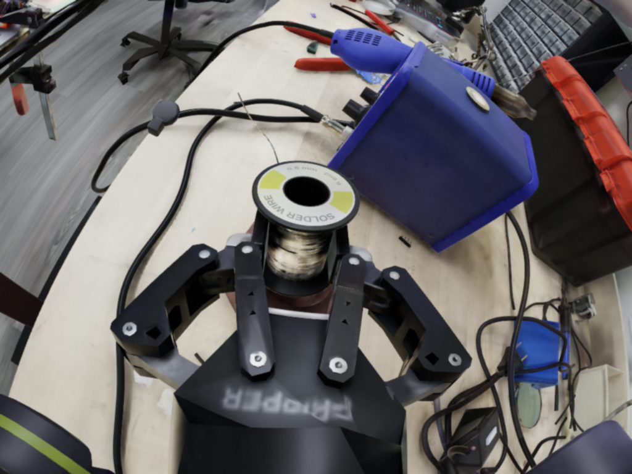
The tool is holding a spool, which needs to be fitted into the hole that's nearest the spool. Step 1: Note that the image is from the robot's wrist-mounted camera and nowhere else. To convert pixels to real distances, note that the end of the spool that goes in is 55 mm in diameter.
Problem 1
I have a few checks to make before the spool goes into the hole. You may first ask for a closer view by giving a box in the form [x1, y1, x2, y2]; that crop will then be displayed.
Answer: [190, 60, 520, 390]
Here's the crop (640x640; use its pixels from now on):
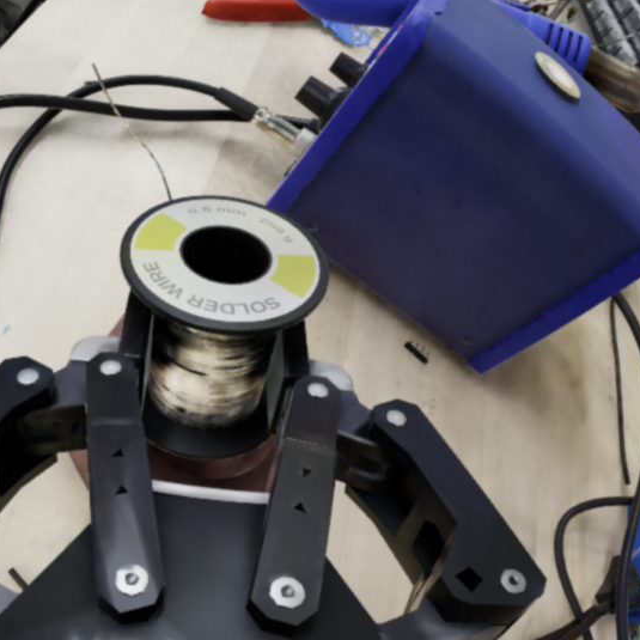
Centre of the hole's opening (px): (208, 397)
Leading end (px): (203, 387)
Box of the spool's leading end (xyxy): [117, 326, 287, 461]
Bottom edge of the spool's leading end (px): (204, 461)
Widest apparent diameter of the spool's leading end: 170 px
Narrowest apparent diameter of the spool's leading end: 133 px
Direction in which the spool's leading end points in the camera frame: [-0.15, 0.68, 0.71]
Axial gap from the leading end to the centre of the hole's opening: 11 mm
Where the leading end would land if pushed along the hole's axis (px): (191, 399)
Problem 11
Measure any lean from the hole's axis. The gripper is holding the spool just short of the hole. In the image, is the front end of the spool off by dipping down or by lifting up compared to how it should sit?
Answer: down
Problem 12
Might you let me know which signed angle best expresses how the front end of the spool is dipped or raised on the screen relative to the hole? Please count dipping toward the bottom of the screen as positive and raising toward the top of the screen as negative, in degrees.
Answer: +17°
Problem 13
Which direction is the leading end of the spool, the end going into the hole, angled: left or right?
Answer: right
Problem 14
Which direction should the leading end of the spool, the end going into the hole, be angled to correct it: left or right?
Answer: left
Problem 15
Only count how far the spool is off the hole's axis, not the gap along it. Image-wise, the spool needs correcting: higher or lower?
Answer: Higher
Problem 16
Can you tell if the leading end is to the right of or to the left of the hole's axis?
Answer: Left
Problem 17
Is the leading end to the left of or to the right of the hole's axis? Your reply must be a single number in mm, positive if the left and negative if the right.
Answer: +6
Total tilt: 22°
